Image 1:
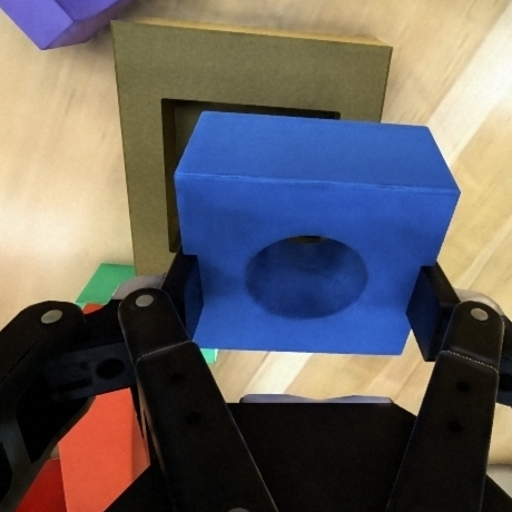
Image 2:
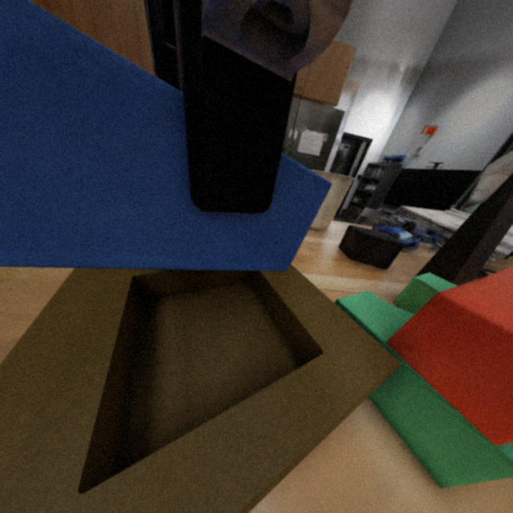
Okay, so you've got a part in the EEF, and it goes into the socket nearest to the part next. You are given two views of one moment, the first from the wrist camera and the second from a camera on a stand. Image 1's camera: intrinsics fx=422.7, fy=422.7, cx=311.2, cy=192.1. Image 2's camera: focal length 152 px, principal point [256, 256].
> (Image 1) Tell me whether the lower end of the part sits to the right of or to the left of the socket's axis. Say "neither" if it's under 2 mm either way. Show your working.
Leading end at [307, 207], socket at [249, 186]
Gap along the axis ≈ 34.8 mm
Pushed straight in, it lands at [305, 172]
Its miss has a component of 54.4 px to the right
Scale that way ≈ 2.19 px/mm
Offset = 54.4 / 2.19 = 24.8 mm
Final answer: right
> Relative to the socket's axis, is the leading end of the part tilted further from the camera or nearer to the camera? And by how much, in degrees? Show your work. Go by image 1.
If it were straight, the part would be seen about 27° from end-on
It's seen about 39° from end-on
Its rear end leans 39 - 27 = 12° further from the camera, so its leading end points nearer to the camera
Final answer: nearer, 12°
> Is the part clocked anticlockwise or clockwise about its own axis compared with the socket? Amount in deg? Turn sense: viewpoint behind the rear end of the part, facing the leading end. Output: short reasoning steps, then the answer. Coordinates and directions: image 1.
Across its leading end, its midline runs from [208, 201] to [404, 212]
Matched to the socket, that would run from [208, 200] to [404, 213]
So it's rolled about 1° anticlockwise
Final answer: anticlockwise, 1°
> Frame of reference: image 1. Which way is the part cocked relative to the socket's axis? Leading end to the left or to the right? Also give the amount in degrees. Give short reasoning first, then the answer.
Leading end at [307, 207]
30 mm back along its center line: [309, 264]
If it were straight, that would be at [311, 249]
The difference has a component of 0.1 px to the left
At about 3.11 px/mm, that's 0.1 / 3.11 = 0.0 mm
Its rear end leans asin(0.0 / 30) = 0° that way
Final answer: 0°
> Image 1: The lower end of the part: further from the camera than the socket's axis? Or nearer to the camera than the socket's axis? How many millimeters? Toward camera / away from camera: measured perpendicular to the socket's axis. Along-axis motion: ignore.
nearer, 9.2 mm
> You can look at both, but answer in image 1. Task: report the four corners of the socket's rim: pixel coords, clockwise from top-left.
[160, 97], [341, 111], [323, 260], [169, 252]
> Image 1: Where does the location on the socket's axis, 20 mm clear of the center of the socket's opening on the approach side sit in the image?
[245, 206]
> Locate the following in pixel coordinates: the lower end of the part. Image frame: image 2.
[185, 225]
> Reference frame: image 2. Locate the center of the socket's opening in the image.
[215, 309]
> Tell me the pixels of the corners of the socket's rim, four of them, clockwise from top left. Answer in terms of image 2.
[132, 275], [251, 260], [324, 352], [74, 499]
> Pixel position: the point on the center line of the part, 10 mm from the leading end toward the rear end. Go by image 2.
[189, 205]
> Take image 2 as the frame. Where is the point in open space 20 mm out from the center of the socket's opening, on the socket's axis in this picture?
[216, 278]
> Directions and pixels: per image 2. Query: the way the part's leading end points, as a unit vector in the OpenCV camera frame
[-0.34, 0.85, 0.40]
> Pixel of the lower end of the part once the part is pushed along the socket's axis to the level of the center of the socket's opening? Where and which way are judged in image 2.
[190, 281]
